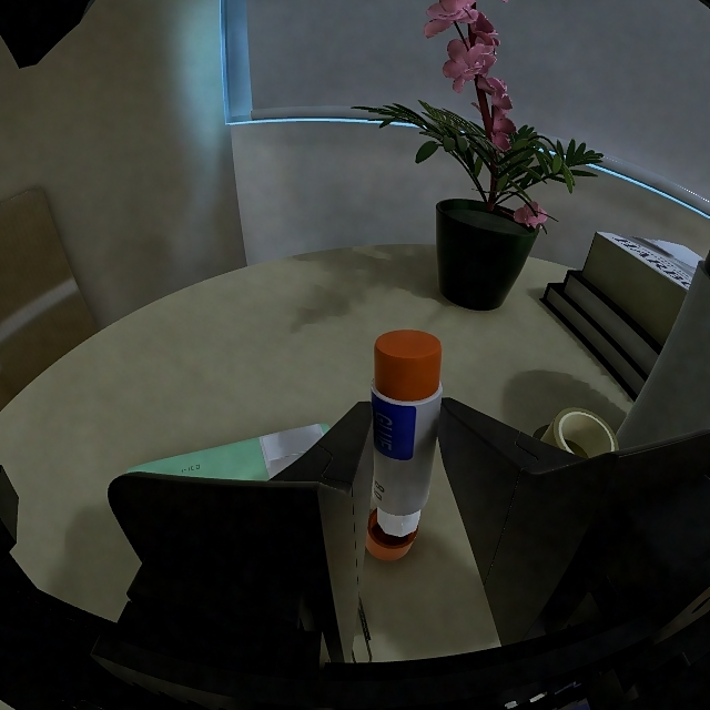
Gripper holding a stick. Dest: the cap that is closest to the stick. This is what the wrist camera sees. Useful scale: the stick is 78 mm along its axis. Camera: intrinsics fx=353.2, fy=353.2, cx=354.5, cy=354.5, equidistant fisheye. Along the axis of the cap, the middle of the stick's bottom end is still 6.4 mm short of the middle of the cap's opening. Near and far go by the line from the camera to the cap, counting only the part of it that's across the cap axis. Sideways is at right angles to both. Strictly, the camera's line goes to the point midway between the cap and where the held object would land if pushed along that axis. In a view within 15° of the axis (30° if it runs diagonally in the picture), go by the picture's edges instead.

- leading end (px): (398, 519)
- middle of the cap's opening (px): (392, 525)
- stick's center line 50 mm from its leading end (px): (404, 424)
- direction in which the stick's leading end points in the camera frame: [0.04, 0.89, 0.46]
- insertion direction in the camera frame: [-0.03, 0.76, 0.65]
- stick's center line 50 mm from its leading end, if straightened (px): (421, 452)
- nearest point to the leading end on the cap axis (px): (394, 519)
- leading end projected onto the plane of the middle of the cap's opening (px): (396, 525)
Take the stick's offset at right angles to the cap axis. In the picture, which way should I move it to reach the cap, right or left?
left
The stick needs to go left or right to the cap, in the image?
Left
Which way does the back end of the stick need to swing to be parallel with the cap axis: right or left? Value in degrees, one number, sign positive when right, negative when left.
9
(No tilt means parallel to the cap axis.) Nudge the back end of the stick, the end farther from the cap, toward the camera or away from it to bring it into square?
Toward the camera
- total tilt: 14°
